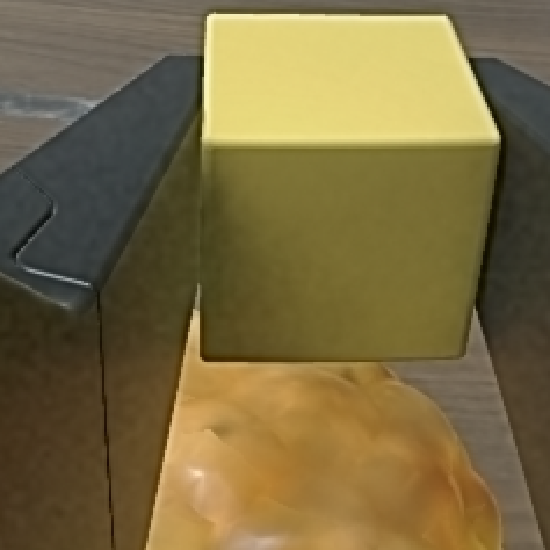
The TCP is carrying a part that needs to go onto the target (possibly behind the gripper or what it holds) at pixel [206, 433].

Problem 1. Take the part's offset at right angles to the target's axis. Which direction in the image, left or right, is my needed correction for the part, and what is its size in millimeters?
Left, 12 mm
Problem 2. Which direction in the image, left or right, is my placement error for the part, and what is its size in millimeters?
Right, 12 mm
